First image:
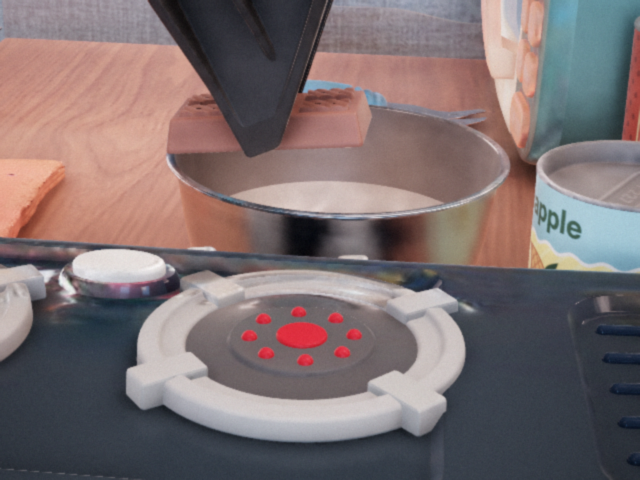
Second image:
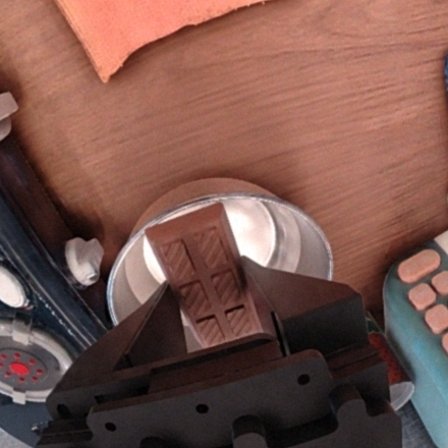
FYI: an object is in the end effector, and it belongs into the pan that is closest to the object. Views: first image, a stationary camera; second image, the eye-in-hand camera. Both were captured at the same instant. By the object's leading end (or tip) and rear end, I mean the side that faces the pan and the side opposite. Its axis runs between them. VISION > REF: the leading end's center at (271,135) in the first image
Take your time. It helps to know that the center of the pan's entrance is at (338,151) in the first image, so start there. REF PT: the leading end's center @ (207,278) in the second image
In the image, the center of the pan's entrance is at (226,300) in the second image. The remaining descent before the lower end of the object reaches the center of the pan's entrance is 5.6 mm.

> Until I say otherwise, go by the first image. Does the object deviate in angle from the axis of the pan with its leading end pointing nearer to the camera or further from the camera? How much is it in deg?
Nearer, 1°
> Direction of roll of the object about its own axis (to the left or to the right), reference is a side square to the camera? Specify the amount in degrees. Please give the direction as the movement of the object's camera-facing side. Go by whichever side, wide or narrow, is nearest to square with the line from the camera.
Left, 11°
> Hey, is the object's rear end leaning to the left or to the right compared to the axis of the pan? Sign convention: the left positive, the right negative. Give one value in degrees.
6
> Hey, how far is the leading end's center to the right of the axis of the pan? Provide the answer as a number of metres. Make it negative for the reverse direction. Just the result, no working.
-0.023
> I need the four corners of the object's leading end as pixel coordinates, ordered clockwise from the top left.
(188,124), (372,117), (362,147), (165,154)
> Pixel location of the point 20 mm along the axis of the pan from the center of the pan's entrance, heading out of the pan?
(340,96)
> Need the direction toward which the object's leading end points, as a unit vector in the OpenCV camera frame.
[0.08, 0.93, 0.37]
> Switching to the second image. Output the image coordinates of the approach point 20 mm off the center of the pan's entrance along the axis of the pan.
(234,329)
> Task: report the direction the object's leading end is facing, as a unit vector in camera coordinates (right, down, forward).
[-0.13, -0.46, 0.88]
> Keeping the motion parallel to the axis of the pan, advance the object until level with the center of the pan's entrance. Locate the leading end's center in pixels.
(205,270)
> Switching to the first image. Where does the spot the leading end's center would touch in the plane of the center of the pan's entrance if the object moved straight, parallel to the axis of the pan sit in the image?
(271,150)
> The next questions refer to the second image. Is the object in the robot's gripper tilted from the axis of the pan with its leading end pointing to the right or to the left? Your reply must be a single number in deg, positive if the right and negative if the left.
0
